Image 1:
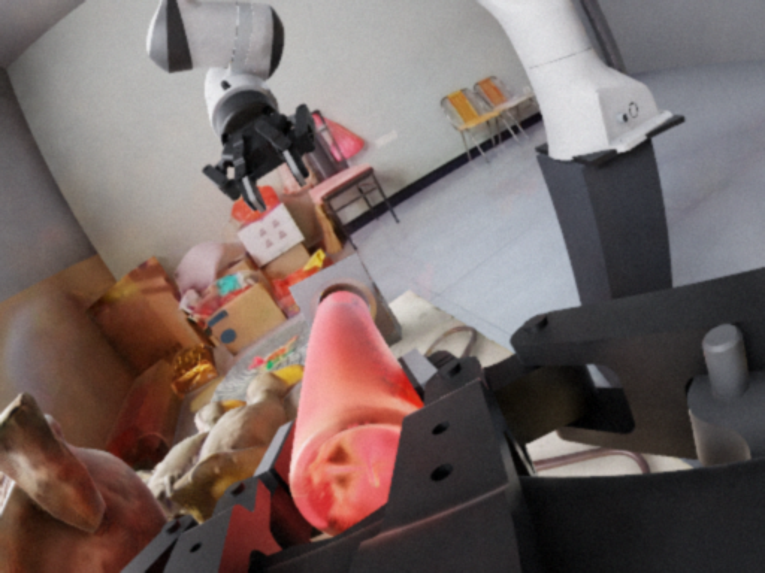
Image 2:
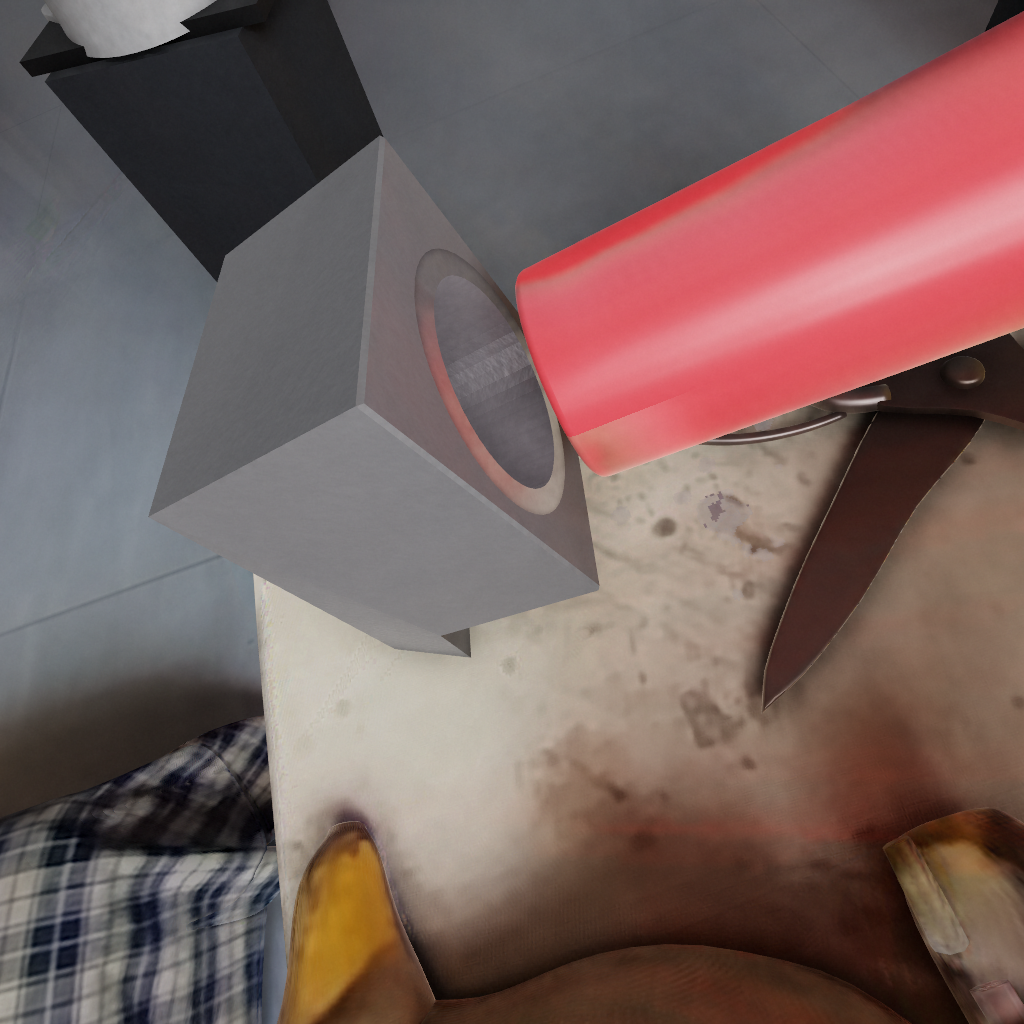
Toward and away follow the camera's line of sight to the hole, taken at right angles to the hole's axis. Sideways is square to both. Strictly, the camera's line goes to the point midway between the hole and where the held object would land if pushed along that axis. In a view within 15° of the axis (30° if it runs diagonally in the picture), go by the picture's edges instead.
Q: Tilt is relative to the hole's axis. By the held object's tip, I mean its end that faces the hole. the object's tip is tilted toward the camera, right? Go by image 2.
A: yes

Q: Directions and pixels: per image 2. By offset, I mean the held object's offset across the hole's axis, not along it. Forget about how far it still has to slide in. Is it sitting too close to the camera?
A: No

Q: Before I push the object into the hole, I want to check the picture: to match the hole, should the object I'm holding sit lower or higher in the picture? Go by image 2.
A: higher
